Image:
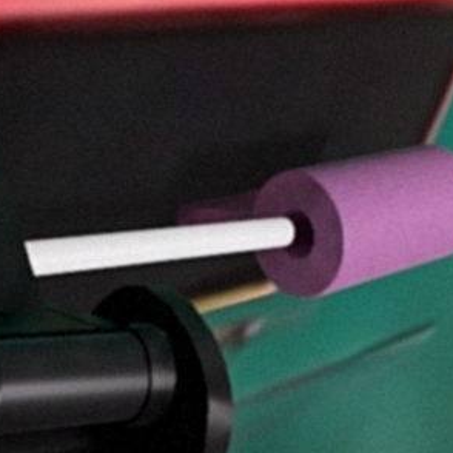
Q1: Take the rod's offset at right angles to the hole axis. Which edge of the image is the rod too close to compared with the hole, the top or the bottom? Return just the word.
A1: top
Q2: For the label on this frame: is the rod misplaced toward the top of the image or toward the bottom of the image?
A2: Top
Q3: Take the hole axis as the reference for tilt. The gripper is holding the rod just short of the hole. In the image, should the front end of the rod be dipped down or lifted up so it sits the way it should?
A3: up
